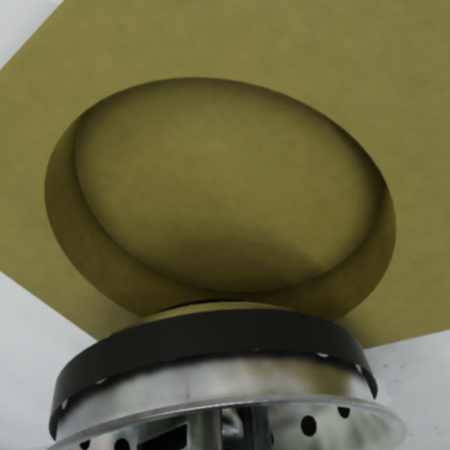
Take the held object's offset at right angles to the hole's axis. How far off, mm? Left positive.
-4.2 mm

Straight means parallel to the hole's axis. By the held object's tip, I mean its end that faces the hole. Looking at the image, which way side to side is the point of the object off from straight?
Left

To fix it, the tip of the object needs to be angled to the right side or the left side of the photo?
It needs to be angled to the right side.

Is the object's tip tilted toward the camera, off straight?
Yes.

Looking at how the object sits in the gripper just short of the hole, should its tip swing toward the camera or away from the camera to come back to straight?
Its tip should swing 4° away from the camera.

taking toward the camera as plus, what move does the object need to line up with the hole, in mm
+29.7 mm

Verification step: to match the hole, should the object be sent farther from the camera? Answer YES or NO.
NO
